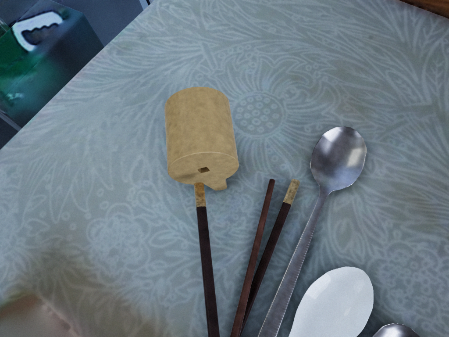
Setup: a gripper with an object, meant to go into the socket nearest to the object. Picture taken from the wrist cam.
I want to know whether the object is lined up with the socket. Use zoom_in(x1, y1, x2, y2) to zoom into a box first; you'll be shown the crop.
zoom_in(150, 140, 250, 240)
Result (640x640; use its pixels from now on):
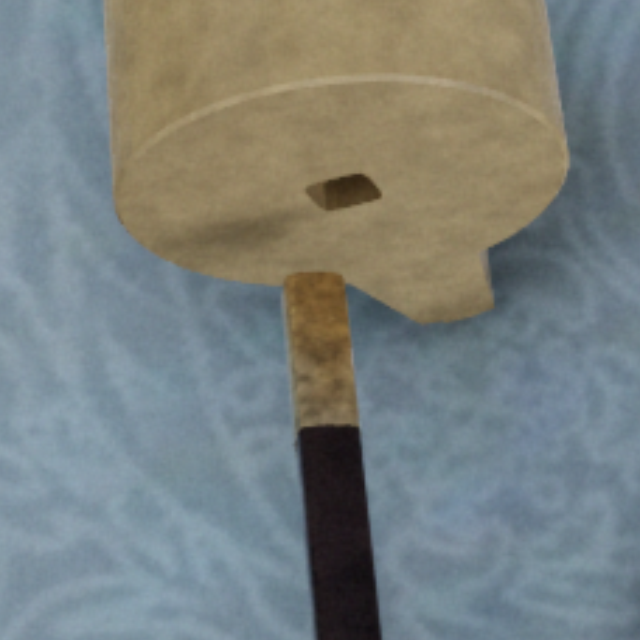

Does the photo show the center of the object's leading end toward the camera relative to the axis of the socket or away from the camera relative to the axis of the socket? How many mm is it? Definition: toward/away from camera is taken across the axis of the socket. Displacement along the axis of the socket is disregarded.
away, 3.1 mm

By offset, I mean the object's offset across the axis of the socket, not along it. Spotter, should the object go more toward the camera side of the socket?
Yes

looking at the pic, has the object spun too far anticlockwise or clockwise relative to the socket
clockwise

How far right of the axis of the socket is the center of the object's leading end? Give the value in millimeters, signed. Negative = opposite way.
-4.6

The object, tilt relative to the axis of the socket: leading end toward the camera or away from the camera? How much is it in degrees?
away, 15 degrees
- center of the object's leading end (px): (312, 285)
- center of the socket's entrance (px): (343, 192)
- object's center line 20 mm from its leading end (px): (326, 428)
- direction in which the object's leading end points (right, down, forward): [-0.13, -0.75, 0.65]
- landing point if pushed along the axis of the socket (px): (304, 208)
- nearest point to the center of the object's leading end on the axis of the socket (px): (351, 270)
